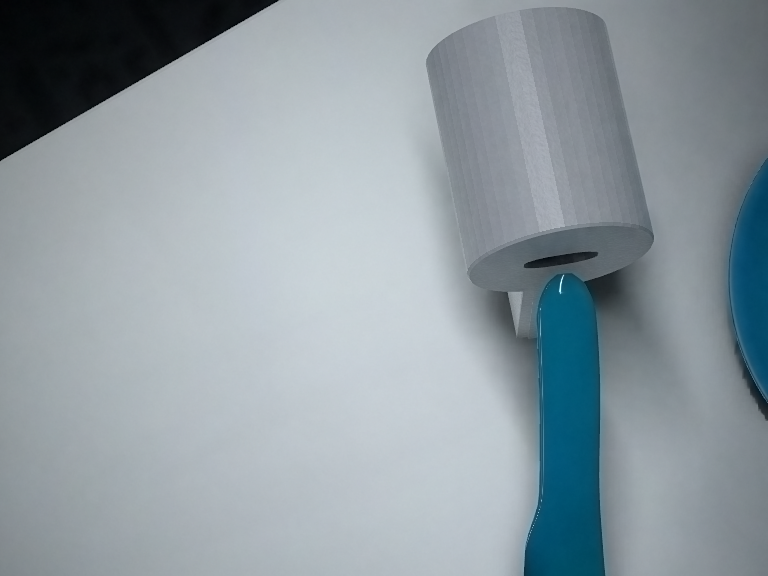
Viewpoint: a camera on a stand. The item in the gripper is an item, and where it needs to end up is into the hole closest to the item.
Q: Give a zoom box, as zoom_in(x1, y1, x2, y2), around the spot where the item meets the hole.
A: zoom_in(480, 170, 750, 440)
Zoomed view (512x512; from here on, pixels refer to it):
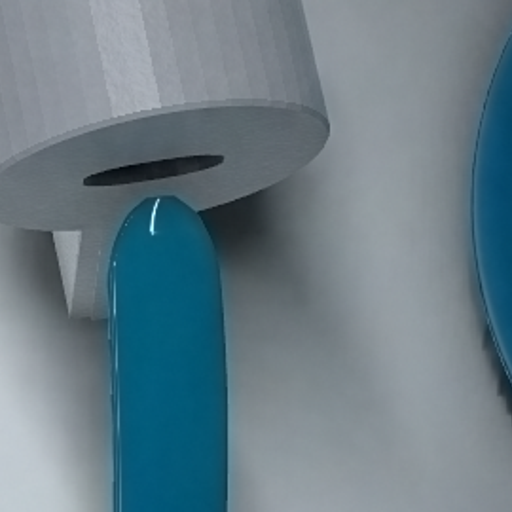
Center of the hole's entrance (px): (153, 170)
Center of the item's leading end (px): (161, 197)
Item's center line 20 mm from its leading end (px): (165, 389)
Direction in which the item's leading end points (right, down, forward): [-0.03, -0.99, -0.12]
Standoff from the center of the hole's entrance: 3.0 mm
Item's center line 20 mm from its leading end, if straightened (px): (200, 382)
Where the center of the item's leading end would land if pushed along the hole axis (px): (156, 169)
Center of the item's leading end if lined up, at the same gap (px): (159, 198)
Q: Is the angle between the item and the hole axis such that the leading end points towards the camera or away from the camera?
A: Towards
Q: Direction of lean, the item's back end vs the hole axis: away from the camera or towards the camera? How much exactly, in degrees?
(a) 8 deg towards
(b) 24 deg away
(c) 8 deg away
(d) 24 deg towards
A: b
